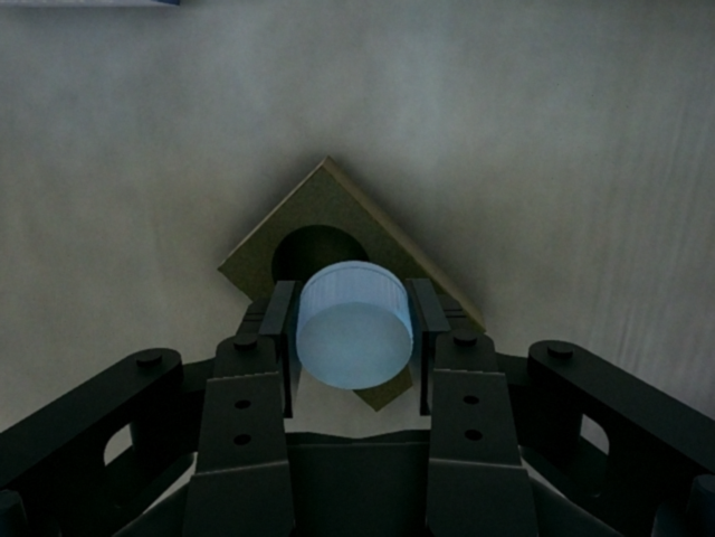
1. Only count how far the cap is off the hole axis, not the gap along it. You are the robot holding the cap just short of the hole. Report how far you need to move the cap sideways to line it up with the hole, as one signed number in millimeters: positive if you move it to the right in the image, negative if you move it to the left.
-12.3 mm

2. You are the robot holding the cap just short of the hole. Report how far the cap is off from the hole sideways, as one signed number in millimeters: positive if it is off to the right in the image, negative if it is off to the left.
+12.3 mm

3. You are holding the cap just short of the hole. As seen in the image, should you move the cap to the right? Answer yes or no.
No

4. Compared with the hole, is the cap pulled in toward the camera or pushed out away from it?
Pulled in

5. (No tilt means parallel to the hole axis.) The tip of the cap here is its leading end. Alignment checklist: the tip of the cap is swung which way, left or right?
left

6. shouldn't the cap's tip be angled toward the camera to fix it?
no
